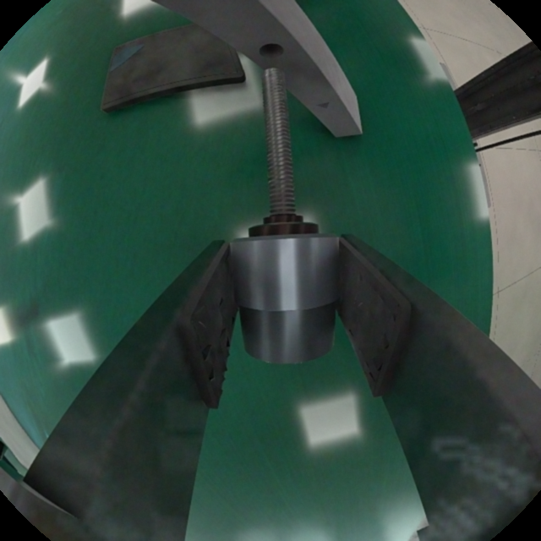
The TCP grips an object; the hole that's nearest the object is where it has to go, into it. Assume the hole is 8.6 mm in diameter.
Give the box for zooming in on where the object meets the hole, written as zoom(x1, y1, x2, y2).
zoom(210, 30, 360, 180)
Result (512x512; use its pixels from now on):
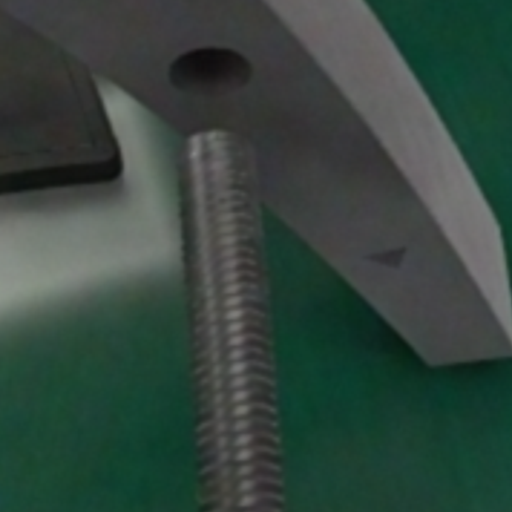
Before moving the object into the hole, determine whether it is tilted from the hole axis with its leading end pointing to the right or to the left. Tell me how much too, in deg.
Left, 1°
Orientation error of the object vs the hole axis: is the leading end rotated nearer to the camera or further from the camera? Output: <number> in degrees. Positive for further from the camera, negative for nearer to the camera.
3
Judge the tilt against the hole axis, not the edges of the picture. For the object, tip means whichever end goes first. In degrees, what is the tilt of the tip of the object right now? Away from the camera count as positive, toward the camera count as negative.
+3°
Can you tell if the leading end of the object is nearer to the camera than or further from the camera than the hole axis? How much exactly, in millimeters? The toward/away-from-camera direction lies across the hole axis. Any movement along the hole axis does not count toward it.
Further, 3.3 mm
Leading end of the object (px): (215, 154)
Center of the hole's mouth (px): (210, 72)
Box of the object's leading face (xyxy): [175, 130, 255, 176]
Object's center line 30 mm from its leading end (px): (234, 400)
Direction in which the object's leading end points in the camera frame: [-0.06, -0.99, -0.12]
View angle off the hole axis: 48°
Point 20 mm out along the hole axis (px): (221, 216)
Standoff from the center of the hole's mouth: 9.6 mm
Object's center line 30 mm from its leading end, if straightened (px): (231, 407)
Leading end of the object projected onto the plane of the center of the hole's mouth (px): (210, 90)
